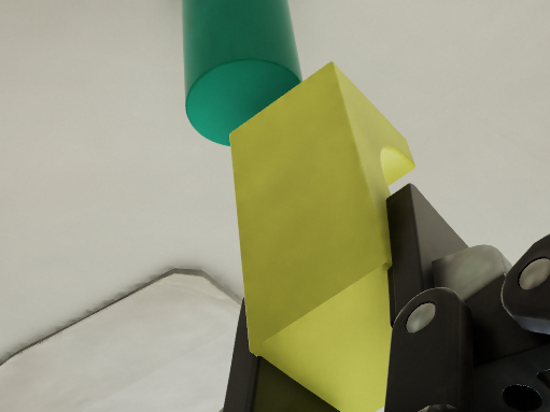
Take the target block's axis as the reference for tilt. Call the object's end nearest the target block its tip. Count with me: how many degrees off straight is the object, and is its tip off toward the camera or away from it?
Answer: 7 degrees, away from the camera.
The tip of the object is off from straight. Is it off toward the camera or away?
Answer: away
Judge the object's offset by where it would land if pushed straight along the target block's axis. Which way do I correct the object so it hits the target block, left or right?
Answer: left
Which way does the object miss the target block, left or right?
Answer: right
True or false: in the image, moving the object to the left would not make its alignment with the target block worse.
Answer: True
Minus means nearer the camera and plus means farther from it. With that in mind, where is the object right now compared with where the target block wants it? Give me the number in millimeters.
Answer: -2.1 mm
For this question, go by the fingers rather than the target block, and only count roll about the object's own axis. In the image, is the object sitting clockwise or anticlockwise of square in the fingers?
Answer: clockwise
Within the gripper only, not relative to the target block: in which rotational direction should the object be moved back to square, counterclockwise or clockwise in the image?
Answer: Counterclockwise
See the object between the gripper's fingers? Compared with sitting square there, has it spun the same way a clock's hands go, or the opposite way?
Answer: It has spun the same way as a clock's hands, by 2°.
